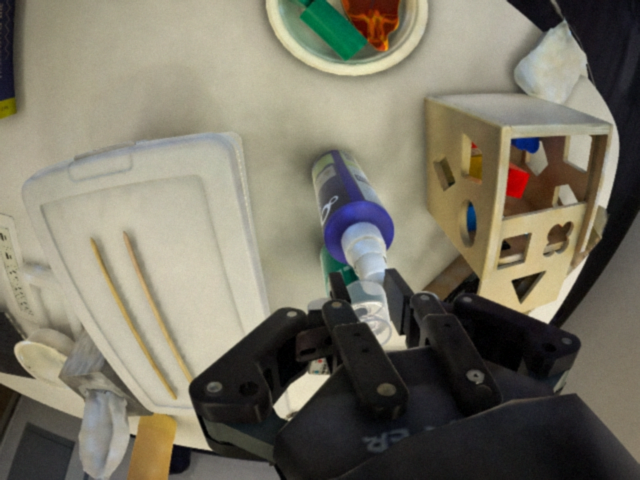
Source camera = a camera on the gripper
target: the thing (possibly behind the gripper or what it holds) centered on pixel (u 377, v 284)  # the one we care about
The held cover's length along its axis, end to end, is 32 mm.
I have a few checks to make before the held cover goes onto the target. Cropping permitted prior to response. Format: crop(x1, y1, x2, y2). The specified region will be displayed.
crop(330, 270, 430, 370)
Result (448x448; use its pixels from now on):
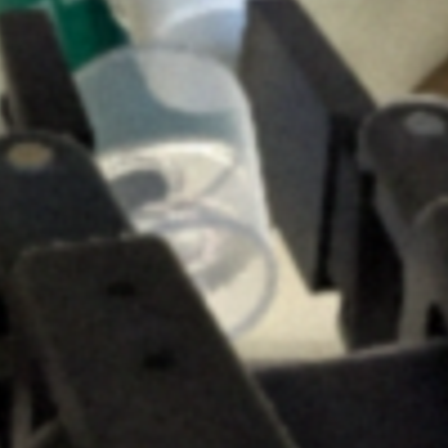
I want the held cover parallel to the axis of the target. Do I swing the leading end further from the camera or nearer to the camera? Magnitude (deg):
nearer, 11°
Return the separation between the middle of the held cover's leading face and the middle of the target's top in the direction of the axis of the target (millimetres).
6.2 mm
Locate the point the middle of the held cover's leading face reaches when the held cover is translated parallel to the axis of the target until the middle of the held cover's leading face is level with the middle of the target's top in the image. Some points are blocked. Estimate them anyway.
(137, 98)
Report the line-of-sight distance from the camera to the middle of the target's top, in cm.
17.9 cm
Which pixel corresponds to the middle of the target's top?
(213, 64)
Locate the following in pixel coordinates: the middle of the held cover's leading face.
(147, 132)
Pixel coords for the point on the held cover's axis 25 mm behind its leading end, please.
(181, 254)
